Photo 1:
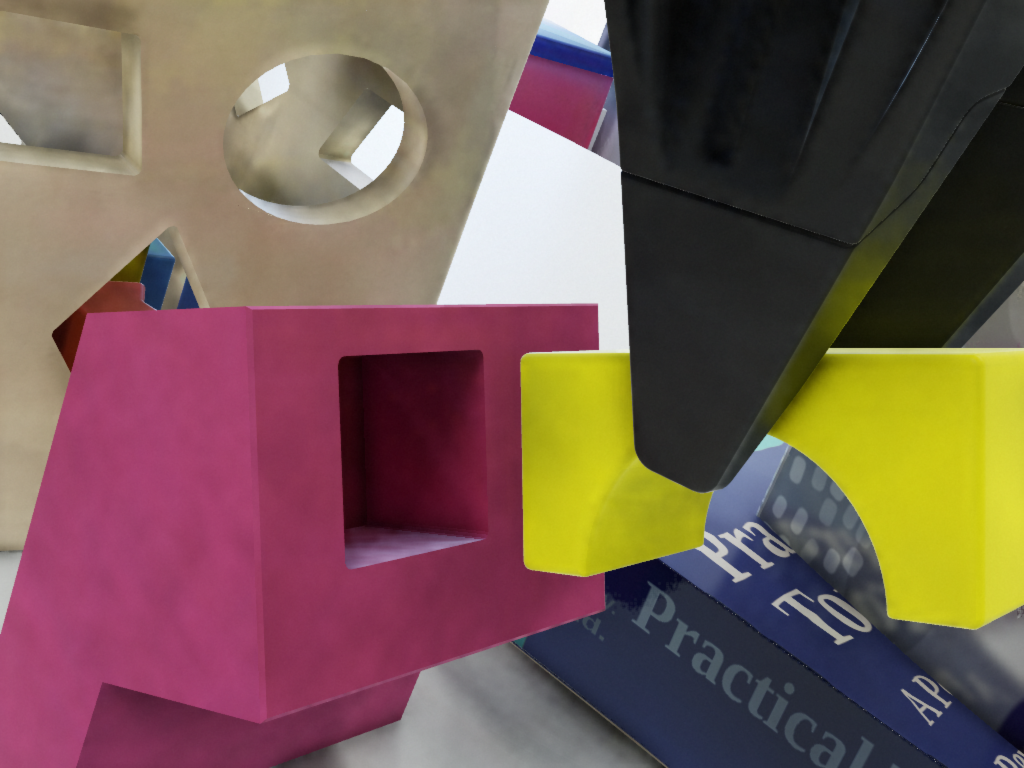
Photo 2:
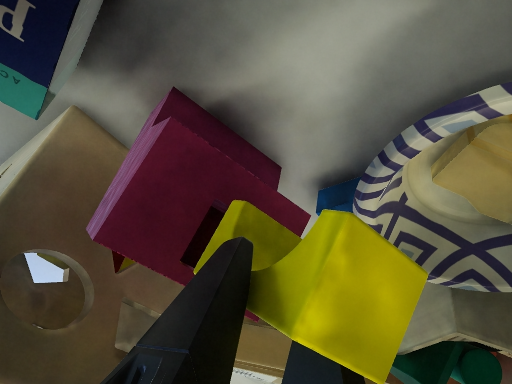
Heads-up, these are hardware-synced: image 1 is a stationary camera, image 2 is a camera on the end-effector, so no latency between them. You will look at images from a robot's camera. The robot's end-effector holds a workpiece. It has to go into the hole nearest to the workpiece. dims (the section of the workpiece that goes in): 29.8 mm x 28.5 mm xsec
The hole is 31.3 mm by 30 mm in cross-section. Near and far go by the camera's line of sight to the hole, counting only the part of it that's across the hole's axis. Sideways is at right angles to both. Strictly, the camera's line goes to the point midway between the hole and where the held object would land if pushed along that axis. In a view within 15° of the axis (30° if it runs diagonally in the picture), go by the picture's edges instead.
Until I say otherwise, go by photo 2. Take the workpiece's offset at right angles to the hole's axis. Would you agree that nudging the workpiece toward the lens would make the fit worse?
Yes
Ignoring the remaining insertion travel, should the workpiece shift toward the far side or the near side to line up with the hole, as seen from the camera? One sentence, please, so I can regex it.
It should shift toward the far side.
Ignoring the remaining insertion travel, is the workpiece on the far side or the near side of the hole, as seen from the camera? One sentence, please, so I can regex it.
It is on the near side.
